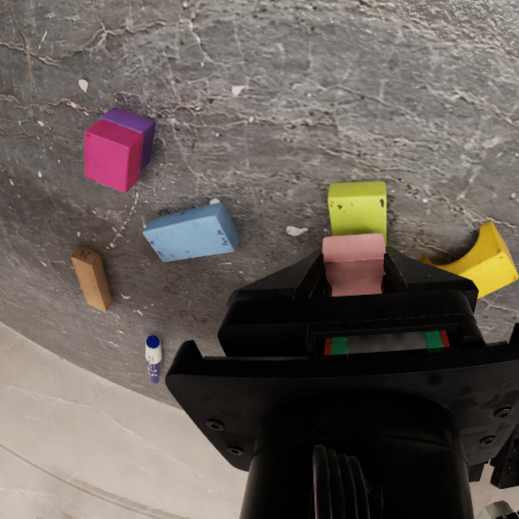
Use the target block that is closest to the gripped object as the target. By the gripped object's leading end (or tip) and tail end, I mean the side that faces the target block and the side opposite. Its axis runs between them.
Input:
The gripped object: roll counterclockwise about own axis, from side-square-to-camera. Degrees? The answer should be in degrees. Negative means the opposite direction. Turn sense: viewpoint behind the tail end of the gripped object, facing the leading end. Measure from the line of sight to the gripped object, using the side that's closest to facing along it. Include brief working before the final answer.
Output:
Across its leading end, its midline runs from (330, 268) to (383, 265)
Square to the camera, that would run from (329, 268) to (383, 265)
So it's rolled about 2° counterclockwise
Final answer: +2
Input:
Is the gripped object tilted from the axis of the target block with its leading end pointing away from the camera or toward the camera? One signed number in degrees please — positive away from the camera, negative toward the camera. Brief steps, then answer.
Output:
Leading end at (356, 266)
10 mm back along its center line: (357, 282)
If it were straight, that would be at (355, 280)
The difference has a component of 2.6 px away from the camera
At about 1.24 px/mm, that's 2.6 / 1.24 = 2.1 mm
Its tail end leans asin(2.1 / 10) = 12° that way, so its leading end points toward the camera
Final answer: -12
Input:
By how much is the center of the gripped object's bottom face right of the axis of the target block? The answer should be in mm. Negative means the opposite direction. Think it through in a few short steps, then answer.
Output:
Leading end at (356, 266), target block at (359, 242)
Gap along the axis ≈ 10.6 mm
Pushed straight on, it lands at (357, 253)
Its miss has a component of 2.4 px left
Scale that way ≈ 1.77 px/mm
Offset = 2.4 / 1.77 = 1.4 mm
Final answer: -1.4
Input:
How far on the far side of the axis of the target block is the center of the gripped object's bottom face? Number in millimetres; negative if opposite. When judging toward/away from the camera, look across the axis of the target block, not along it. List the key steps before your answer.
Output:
Leading end at (356, 266), target block at (359, 242)
Gap along the axis ≈ 10.6 mm
Pushed straight on, it lands at (357, 253)
Its miss has a component of 11.4 px away from the camera
Scale that way ≈ 1.3 px/mm
Offset = 11.4 / 1.3 = 8.8 mm
Final answer: +8.8
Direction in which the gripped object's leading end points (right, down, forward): [-0.02, -0.86, 0.52]
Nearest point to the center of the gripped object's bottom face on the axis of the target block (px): (359, 255)
